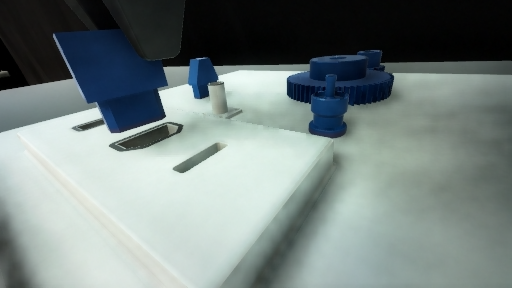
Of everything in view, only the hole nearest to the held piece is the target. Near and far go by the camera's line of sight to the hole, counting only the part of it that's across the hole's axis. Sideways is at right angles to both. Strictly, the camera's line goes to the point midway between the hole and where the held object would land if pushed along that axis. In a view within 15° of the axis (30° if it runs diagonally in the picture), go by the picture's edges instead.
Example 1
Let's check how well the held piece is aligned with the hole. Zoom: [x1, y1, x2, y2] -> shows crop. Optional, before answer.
[50, 0, 280, 230]
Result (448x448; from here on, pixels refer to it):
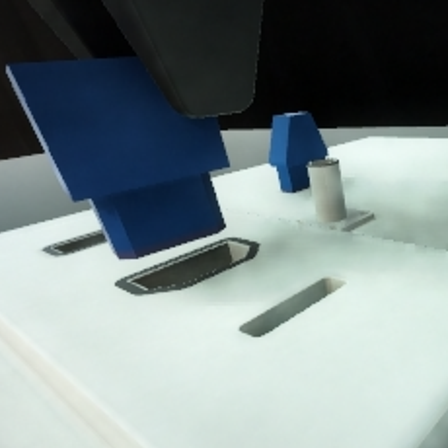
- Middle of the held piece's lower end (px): [173, 239]
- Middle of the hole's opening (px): [198, 263]
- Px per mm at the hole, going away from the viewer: 2.0
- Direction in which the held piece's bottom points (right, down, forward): [0.10, 0.88, 0.46]
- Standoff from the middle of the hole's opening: 5 mm
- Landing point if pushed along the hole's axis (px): [183, 269]
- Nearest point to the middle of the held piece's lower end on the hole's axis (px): [188, 234]
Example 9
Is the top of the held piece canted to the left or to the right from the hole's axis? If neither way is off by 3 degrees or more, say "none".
none
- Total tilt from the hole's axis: 1 degree
